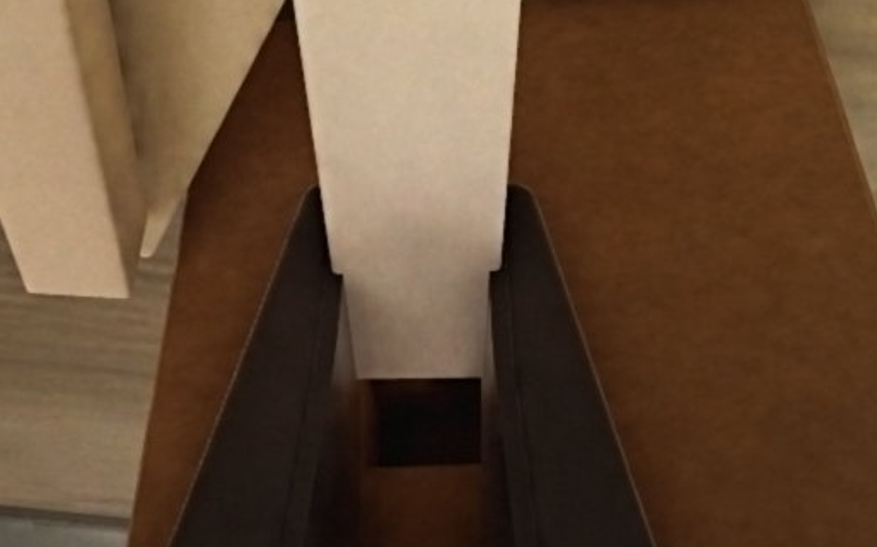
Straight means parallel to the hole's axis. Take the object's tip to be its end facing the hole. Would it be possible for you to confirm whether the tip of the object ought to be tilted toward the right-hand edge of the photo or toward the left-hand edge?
It ought to be tilted toward the right-hand edge.
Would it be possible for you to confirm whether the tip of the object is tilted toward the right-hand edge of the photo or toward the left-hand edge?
It is tilted toward the left-hand edge.
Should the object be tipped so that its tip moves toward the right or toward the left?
Its tip should move toward the right.
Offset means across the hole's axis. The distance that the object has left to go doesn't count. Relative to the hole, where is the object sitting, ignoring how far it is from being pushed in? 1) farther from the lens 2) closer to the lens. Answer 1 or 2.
2
